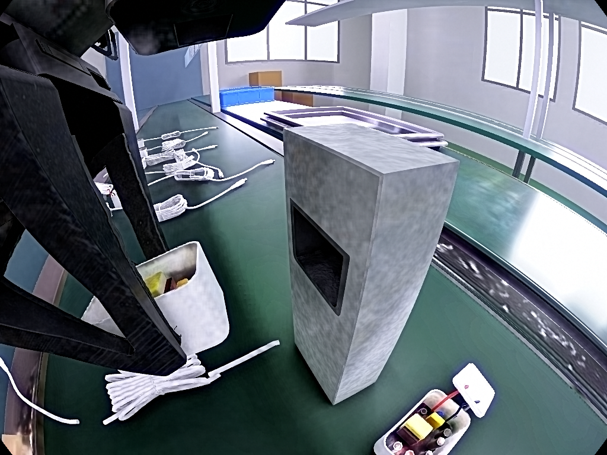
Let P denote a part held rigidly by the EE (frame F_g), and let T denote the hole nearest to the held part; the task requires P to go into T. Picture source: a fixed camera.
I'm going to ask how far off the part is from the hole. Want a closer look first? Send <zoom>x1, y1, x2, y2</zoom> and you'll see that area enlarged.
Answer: <zoom>60, 50, 420, 410</zoom>
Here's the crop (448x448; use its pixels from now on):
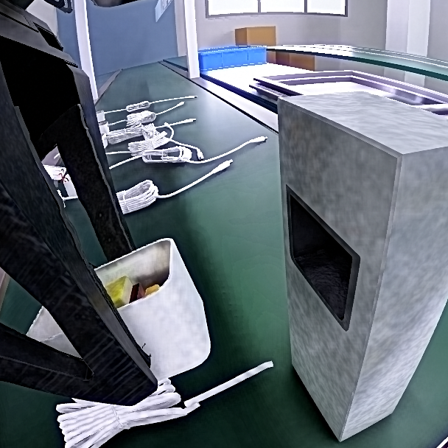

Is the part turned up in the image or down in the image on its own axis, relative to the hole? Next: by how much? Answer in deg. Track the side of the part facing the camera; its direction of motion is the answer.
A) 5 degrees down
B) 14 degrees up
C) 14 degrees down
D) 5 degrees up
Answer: B

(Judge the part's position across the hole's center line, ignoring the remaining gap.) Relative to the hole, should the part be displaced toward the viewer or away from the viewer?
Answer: Away from the viewer

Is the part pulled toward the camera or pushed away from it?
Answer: pulled

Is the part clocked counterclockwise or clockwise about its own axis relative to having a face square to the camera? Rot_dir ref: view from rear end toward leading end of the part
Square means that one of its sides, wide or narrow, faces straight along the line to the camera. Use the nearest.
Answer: clockwise

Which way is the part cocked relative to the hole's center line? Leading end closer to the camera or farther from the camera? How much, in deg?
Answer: closer, 9 degrees

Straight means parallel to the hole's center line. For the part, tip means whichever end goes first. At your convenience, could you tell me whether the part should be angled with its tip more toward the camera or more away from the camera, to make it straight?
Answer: Away

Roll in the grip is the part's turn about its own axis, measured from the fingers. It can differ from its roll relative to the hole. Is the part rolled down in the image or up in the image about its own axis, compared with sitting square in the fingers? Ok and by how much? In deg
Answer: up, 3 degrees

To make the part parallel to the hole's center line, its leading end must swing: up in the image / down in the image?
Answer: down
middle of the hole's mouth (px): (316, 257)
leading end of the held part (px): (192, 291)
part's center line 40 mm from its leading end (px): (78, 339)
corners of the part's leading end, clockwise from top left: (173, 235), (205, 298), (217, 353), (172, 280)
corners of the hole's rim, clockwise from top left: (290, 194), (352, 257), (344, 325), (292, 257)
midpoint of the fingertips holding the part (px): (139, 337)
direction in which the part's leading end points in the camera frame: [0.89, -0.39, 0.24]
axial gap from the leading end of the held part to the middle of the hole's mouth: 38.3 mm
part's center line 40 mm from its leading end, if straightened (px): (64, 326)
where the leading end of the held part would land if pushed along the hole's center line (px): (316, 252)
